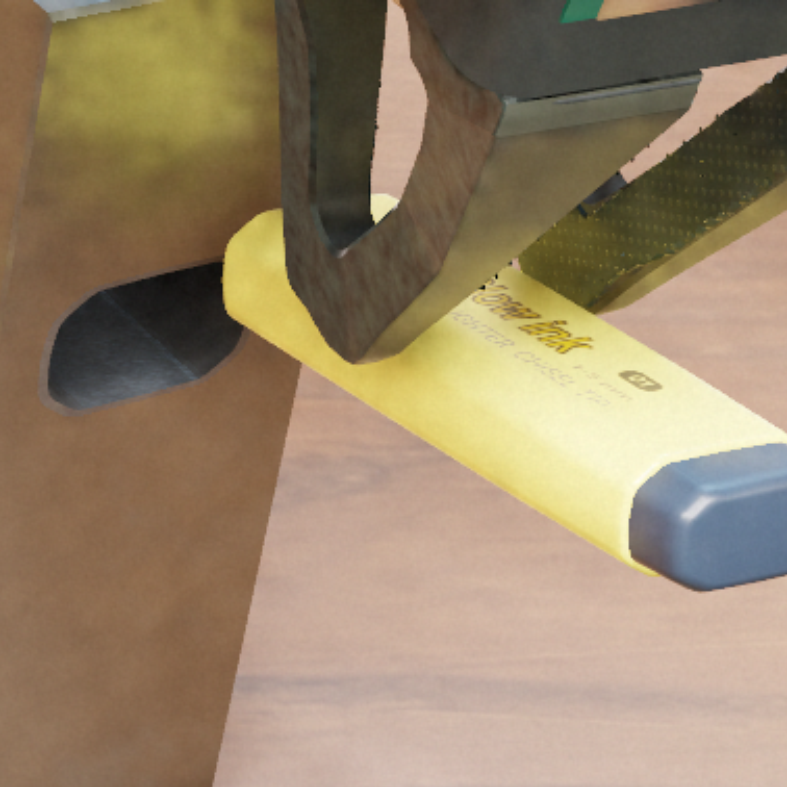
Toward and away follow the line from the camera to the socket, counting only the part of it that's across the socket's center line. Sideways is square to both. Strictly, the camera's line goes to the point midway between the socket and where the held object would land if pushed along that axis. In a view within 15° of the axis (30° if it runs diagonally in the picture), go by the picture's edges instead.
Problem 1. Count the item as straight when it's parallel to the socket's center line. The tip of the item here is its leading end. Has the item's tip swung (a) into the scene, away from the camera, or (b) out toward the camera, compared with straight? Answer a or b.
a

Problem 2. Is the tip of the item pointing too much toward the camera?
No

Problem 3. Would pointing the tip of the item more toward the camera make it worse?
No

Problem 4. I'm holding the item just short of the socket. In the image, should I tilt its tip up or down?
Up

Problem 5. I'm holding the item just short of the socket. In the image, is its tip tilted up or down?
Down

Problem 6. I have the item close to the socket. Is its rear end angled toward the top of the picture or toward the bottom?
Top

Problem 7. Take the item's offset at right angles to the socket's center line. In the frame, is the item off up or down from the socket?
up

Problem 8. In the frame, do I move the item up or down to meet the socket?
down
